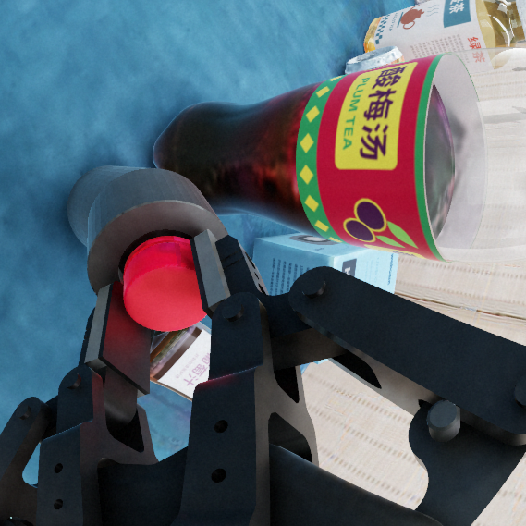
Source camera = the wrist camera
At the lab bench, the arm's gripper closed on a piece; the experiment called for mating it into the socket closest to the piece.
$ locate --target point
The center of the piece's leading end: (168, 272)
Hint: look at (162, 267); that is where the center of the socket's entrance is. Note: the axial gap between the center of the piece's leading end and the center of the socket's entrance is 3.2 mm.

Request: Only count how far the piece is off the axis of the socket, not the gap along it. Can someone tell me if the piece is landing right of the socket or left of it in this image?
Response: It's landing right of it.

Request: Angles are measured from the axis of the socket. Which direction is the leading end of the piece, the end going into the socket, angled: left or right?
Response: right
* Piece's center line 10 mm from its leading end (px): (169, 289)
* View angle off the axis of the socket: 36 degrees
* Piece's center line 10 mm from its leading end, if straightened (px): (173, 288)
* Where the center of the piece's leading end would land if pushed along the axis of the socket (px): (166, 267)
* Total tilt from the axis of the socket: 8 degrees
